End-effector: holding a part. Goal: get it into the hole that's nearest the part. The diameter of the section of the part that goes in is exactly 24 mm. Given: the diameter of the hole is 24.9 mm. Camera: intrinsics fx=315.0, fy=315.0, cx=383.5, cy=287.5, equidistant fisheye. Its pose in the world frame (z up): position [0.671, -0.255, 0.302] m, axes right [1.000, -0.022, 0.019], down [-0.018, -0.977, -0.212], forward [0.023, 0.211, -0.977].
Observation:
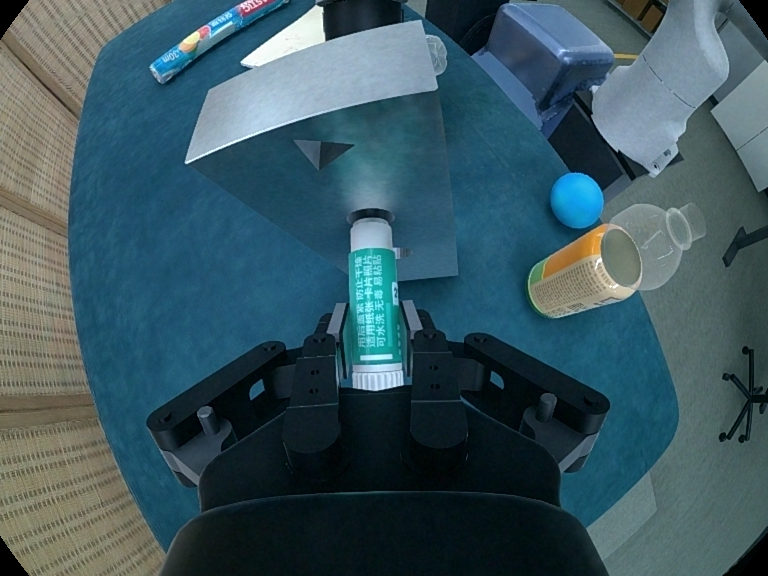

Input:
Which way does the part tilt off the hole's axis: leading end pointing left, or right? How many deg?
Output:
0.4° left
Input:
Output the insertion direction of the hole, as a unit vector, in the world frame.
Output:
[-0.02, 1.00, 0.00]
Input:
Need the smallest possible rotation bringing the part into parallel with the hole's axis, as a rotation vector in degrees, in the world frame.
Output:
[-1, 0, 0]
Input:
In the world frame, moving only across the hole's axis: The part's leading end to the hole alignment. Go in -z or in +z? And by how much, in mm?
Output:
4 mm +z
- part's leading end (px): [370, 224]
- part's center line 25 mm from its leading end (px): [372, 270]
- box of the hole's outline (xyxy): [346, 208, 394, 228]
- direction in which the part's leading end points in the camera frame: [-0.05, -0.98, 0.19]
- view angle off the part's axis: 67.2°
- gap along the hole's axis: 1 mm
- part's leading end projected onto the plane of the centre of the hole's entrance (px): [370, 222]
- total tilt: 1.1°
